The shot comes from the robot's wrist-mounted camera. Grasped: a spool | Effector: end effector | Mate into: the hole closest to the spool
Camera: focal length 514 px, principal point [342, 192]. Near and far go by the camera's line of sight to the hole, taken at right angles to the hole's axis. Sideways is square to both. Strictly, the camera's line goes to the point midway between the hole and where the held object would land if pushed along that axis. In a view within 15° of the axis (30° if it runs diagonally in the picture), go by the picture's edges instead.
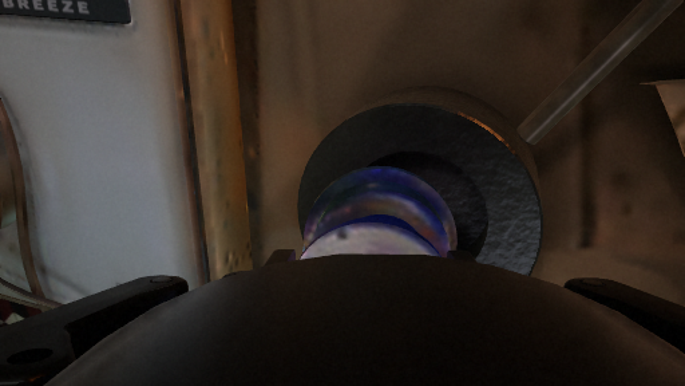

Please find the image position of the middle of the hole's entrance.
[411, 225]
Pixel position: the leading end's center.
[376, 244]
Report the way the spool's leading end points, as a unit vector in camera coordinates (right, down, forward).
[0.07, -0.26, 0.96]
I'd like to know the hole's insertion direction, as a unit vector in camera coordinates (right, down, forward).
[0.30, -0.35, 0.89]
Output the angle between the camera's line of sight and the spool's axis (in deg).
21°
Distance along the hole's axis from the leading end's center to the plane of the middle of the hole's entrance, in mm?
18.2 mm
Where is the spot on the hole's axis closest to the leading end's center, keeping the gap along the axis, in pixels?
[402, 246]
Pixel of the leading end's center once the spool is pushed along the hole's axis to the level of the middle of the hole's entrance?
[387, 224]
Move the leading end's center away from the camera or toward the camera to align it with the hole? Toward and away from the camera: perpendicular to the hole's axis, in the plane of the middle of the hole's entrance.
Toward
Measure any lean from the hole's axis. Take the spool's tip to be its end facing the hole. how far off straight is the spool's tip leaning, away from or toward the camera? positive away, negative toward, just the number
+11°
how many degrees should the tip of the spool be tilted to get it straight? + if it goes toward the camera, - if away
+11°
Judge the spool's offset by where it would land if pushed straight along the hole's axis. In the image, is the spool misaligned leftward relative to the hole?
Yes
